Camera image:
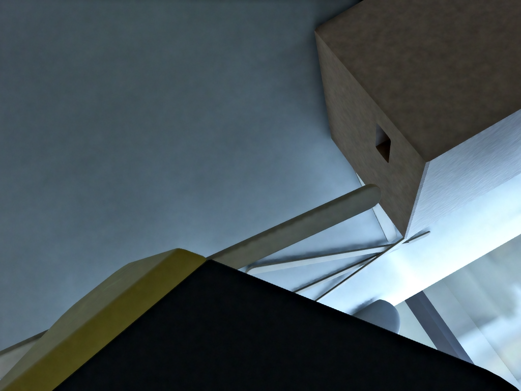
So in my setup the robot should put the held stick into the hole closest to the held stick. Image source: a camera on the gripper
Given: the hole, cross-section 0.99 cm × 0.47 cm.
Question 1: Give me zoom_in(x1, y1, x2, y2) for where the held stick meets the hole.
zoom_in(250, 110, 430, 290)
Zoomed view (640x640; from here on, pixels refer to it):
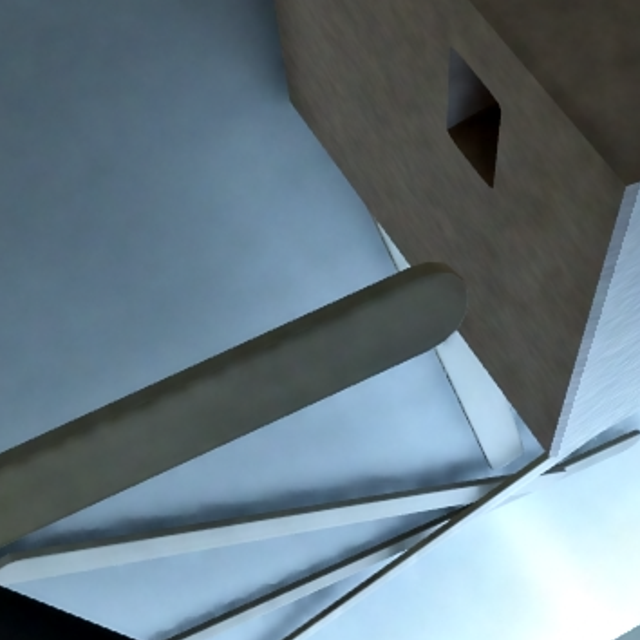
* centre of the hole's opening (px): (472, 120)
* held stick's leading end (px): (464, 289)
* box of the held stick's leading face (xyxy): [455, 249, 473, 327]
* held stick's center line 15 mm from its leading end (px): (240, 391)
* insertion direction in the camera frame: [0.87, -0.50, -0.02]
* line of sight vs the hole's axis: 73 deg
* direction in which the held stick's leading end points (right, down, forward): [0.91, -0.41, 0.06]

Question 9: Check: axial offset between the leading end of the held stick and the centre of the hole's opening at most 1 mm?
no
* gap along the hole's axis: 3.2 mm
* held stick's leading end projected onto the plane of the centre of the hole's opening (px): (510, 262)
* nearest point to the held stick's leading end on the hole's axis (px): (422, 149)

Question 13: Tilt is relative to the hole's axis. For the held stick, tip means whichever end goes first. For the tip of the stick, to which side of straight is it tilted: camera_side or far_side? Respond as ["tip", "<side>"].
["tip", "far_side"]

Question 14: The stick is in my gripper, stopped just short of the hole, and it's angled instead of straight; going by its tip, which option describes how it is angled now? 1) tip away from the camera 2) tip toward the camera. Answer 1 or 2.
1

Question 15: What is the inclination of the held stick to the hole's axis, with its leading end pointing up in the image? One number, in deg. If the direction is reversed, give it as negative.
-5

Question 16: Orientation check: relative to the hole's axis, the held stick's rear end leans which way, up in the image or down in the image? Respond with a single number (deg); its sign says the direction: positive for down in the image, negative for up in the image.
-5

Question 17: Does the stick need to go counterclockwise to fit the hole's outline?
No

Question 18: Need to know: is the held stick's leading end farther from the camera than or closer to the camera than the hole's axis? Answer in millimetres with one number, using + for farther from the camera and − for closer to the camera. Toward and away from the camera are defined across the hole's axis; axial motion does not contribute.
+8.2

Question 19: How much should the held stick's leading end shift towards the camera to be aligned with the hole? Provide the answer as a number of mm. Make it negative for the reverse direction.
+8.2
